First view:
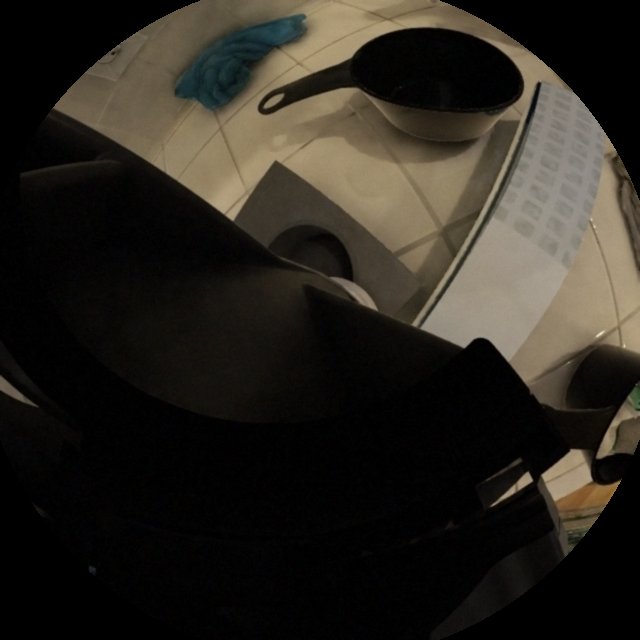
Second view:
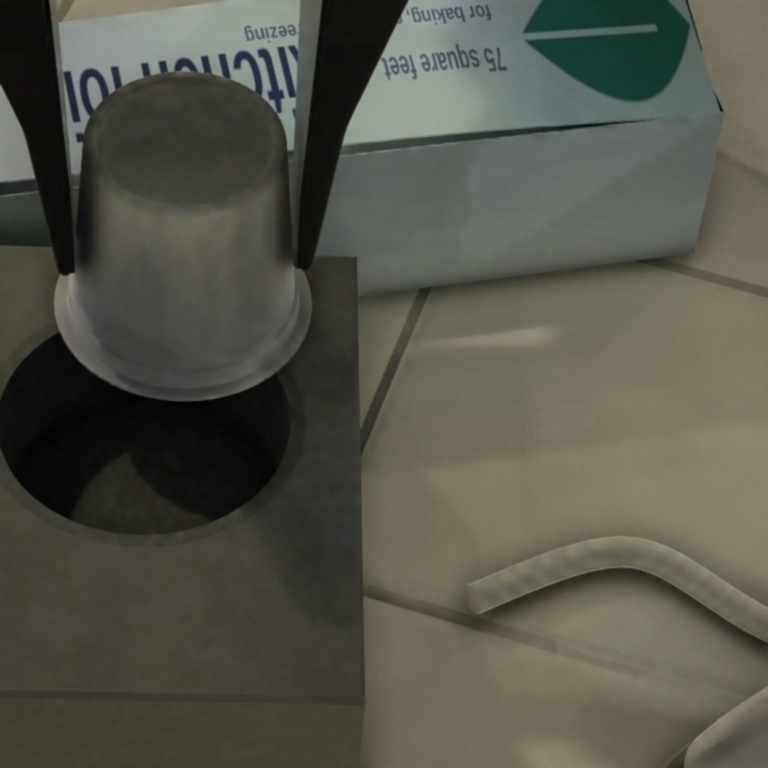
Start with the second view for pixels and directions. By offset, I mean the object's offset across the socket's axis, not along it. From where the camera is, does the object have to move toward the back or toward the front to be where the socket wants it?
front
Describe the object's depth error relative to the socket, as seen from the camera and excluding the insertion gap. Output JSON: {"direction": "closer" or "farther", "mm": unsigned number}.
{"direction": "farther", "mm": 30.0}
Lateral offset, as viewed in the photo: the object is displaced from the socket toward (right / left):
Right
